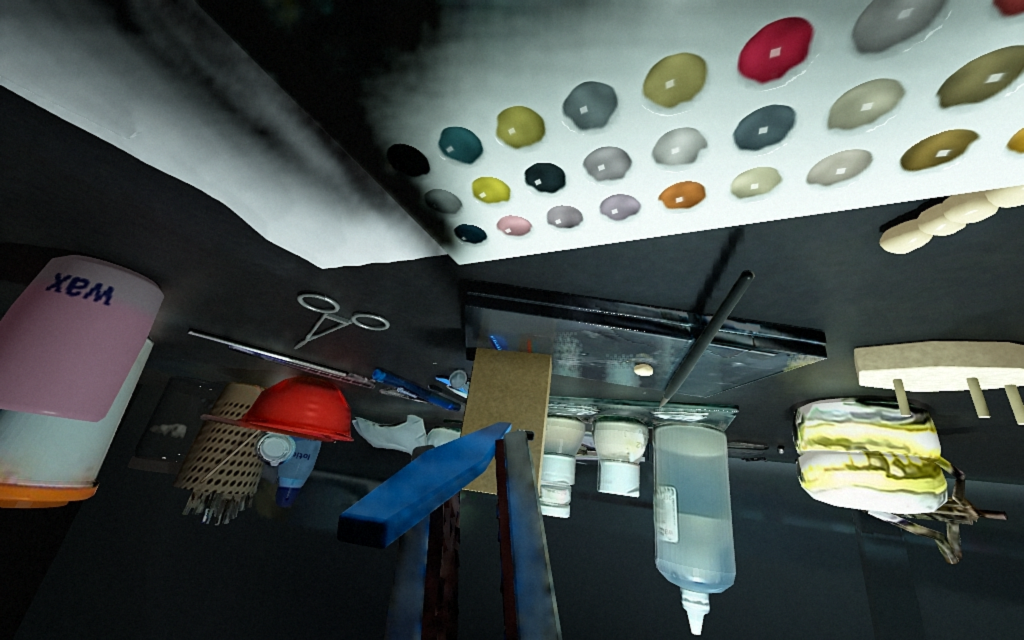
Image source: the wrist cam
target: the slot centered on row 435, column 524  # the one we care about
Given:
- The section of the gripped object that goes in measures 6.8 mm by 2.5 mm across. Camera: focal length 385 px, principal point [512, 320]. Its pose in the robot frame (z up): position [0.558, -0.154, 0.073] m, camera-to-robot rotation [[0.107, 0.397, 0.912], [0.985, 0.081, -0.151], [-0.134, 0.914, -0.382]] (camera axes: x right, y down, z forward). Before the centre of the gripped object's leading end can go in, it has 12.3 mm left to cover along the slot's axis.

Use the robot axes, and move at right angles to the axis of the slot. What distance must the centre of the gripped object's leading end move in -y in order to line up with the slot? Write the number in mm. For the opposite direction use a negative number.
-8.1
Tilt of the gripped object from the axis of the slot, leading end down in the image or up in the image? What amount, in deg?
up, 12°
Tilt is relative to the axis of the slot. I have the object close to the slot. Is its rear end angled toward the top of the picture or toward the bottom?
Bottom
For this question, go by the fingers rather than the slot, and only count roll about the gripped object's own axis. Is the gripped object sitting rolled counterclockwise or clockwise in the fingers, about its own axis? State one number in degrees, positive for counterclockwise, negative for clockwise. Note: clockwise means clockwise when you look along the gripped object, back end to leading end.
-11
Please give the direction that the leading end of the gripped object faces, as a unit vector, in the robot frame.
[0.98, -0.05, -0.21]
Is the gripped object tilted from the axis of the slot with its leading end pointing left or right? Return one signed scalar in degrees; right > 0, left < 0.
-1
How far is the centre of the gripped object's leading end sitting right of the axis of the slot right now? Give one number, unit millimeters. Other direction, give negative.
-7.8
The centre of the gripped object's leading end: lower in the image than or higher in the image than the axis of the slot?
higher
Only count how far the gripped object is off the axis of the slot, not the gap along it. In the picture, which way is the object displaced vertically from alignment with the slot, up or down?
Up
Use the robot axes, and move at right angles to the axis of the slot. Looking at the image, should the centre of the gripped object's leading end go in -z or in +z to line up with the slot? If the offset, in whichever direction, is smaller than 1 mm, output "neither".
+z
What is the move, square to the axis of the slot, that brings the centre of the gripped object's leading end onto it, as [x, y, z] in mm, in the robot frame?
[0.0, 8.1, 1.8]
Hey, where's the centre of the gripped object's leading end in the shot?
[504, 425]
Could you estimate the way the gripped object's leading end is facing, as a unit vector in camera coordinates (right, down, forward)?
[0.08, 0.20, 0.98]
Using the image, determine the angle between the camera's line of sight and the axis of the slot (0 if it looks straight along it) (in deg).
8°
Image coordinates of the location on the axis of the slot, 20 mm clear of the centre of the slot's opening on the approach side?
[520, 429]
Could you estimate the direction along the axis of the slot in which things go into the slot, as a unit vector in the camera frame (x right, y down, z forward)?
[0.11, 0.40, 0.91]
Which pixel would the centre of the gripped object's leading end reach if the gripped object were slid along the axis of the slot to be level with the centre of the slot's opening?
[508, 428]
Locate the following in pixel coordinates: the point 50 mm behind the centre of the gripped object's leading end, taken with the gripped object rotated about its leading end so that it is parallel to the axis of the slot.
[485, 402]
